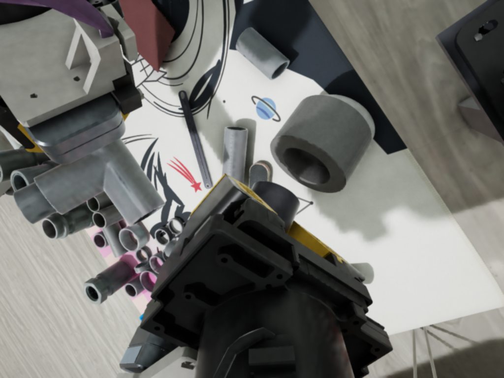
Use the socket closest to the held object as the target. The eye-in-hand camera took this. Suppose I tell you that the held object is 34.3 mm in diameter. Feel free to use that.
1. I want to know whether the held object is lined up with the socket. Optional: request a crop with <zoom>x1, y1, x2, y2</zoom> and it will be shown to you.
<zoom>220, 100, 360, 240</zoom>
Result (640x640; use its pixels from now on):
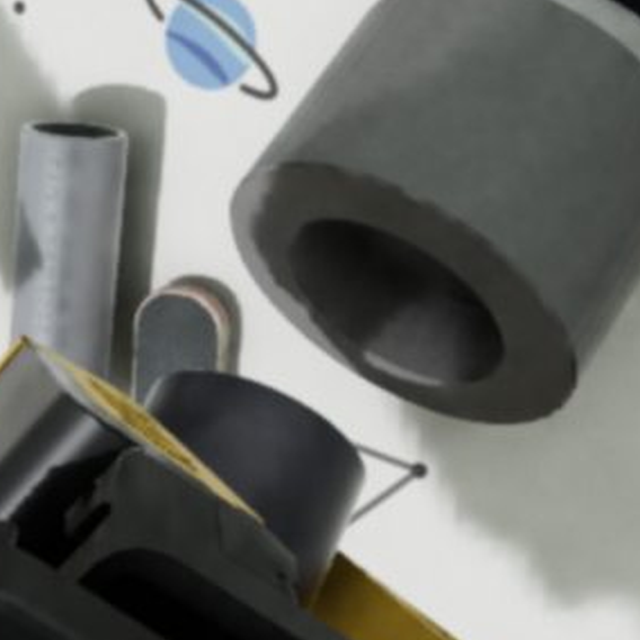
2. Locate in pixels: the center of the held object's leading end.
(257, 436)
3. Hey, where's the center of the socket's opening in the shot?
(392, 304)
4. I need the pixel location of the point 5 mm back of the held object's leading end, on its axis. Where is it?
(244, 464)
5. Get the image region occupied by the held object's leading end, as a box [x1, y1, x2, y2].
[153, 367, 367, 498]
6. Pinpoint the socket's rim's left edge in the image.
(289, 237)
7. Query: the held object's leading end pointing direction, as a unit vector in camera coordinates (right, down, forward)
[0.42, -0.81, 0.40]
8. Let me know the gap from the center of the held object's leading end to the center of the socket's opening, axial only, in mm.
31 mm
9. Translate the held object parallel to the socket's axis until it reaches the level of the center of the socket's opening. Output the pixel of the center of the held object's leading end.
(364, 281)
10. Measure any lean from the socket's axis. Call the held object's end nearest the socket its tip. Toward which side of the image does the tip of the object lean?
Left
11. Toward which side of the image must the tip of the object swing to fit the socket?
Right
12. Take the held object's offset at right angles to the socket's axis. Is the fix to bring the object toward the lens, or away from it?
Away from the lens, 1 mm.
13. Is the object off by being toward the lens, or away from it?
Toward the lens, 1 mm.
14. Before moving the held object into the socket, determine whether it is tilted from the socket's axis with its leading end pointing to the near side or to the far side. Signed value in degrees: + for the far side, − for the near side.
5
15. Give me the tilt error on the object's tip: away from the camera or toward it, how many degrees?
Away from the camera, 5°
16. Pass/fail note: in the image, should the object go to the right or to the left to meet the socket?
To the right
